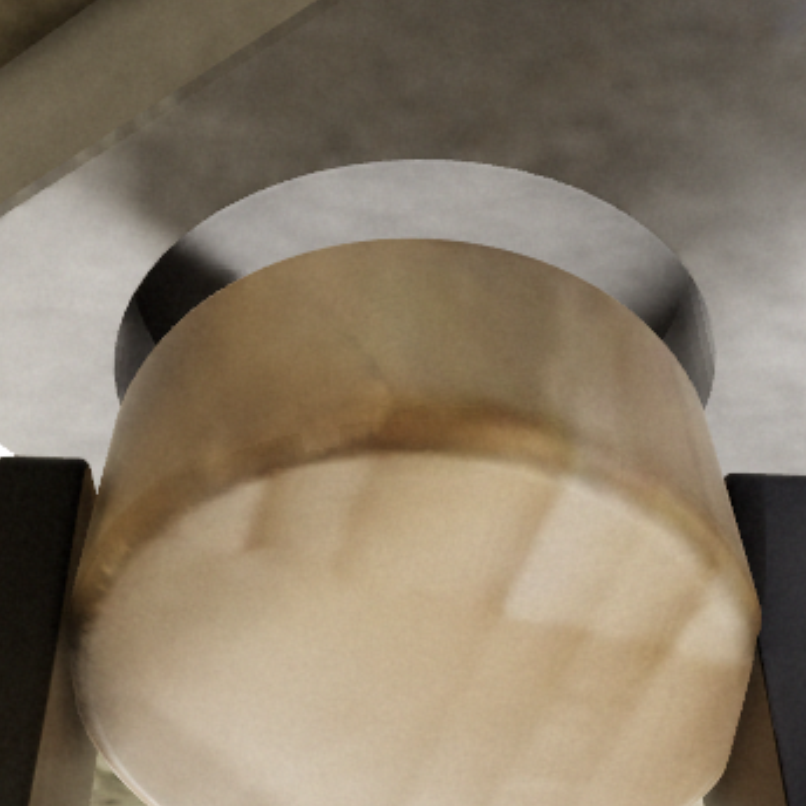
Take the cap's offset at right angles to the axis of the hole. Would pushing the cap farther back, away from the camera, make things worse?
No
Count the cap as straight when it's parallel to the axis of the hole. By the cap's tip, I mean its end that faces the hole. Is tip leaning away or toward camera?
away
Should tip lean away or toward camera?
toward
